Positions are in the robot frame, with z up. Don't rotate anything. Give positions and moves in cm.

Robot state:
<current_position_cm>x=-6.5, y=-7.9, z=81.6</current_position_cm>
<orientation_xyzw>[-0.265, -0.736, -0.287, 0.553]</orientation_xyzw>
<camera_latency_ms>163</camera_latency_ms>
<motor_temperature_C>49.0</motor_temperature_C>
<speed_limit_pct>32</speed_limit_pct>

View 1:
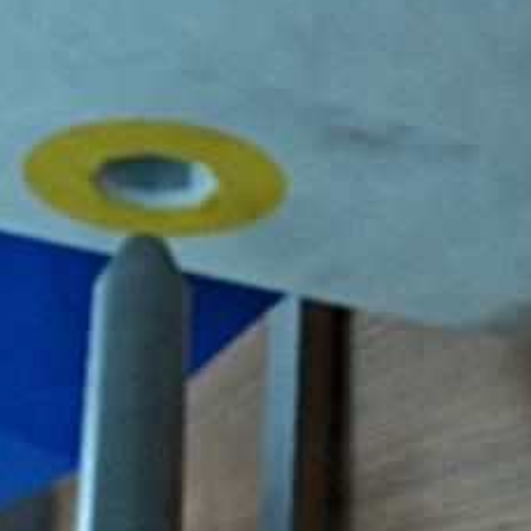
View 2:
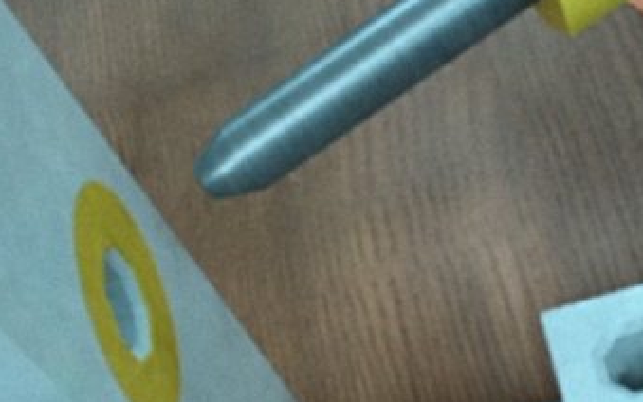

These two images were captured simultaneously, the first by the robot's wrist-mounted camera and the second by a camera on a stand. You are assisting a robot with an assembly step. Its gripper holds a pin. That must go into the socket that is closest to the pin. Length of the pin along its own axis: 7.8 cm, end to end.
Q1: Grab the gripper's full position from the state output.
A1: x=-6.5, y=-7.9, z=81.6
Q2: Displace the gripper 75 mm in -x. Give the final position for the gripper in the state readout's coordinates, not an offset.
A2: x=-14.0, y=-7.9, z=81.6
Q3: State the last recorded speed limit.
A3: 32%
